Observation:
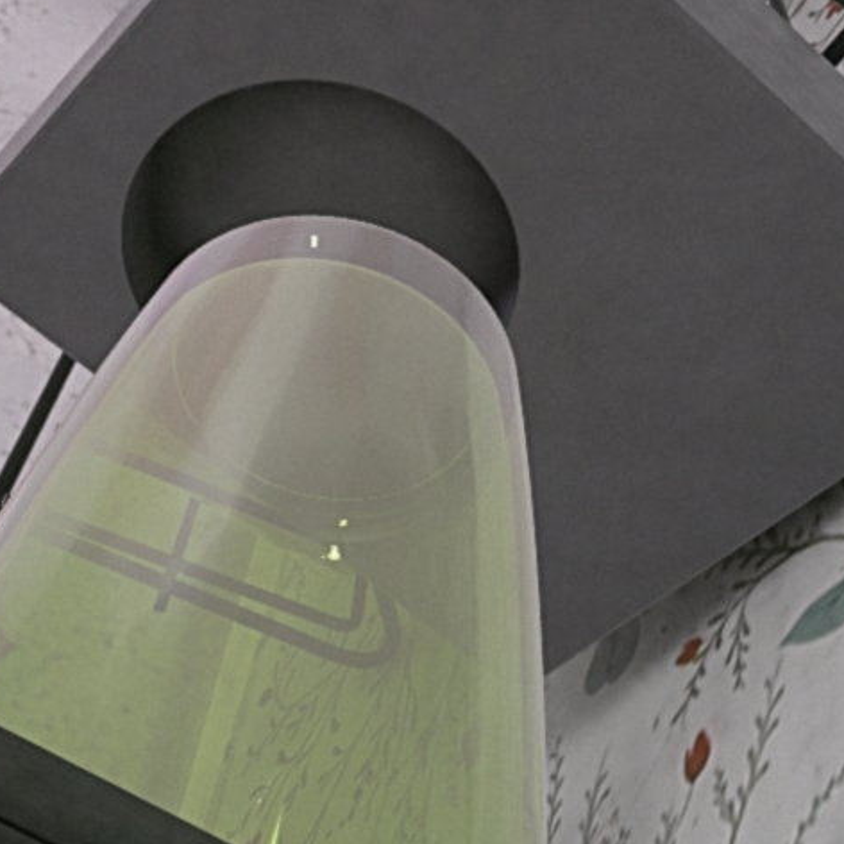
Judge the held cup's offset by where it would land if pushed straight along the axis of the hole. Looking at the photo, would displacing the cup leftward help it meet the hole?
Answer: Yes

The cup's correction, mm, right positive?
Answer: -7 mm

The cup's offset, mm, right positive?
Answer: 7 mm
